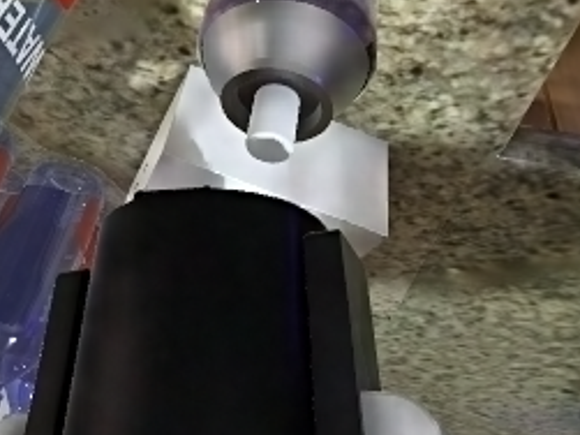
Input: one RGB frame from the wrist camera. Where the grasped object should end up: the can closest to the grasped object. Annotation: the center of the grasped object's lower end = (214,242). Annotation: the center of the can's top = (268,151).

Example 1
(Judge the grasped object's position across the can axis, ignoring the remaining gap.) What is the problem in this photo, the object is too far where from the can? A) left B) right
A

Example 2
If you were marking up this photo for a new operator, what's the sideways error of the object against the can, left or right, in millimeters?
Left, 8 mm

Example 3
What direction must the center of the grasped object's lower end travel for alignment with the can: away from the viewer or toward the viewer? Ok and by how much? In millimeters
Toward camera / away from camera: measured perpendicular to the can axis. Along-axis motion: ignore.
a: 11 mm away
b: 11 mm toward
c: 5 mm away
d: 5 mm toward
d

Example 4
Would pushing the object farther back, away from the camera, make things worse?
Yes

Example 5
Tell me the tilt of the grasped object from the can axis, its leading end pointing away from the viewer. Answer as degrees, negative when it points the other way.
-4

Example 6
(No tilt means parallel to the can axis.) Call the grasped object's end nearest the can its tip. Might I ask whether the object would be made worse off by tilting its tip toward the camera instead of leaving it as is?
Yes

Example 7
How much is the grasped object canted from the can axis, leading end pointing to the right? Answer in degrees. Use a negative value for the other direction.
-10

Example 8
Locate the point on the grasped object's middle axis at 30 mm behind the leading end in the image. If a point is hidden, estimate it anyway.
(208,396)

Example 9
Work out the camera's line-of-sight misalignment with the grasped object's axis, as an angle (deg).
67 degrees

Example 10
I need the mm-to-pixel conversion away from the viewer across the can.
2.4

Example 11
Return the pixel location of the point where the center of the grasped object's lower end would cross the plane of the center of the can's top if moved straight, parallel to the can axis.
(233,154)

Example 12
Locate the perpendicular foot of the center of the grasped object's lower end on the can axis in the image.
(253,241)
